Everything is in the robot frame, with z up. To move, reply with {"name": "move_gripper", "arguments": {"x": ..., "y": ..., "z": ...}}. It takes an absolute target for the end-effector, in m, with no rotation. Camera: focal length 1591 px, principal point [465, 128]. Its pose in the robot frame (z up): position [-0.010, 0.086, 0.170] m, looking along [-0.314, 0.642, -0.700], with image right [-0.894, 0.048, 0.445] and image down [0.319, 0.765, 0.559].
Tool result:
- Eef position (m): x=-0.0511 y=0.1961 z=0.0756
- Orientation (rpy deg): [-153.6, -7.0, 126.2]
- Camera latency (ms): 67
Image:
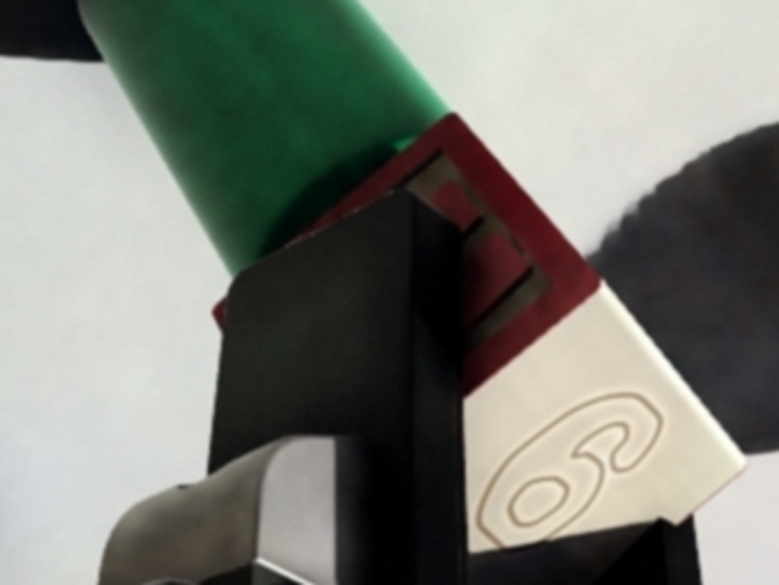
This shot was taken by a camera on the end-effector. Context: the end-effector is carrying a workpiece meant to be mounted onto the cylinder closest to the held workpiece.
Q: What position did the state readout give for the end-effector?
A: x=-0.0511 y=0.1961 z=0.0756

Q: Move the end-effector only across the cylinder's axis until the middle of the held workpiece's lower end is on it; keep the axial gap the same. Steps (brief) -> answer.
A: Now at x=-0.0511 y=0.1961 z=0.0756
Move by x=0.0002 y=-0.0005 z=0.0000
x: -0.0511 + 0.0002 = -0.0509
y: 0.1961 - 0.0005 = 0.1956
z: 0.0756 + 0.0000 = 0.0756
Answer: {"name": "move_gripper", "arguments": {"x": -0.0509, "y": 0.1956, "z": 0.0756}}

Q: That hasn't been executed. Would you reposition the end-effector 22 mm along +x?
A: {"name": "move_gripper", "arguments": {"x": -0.0291, "y": 0.1961, "z": 0.0756}}
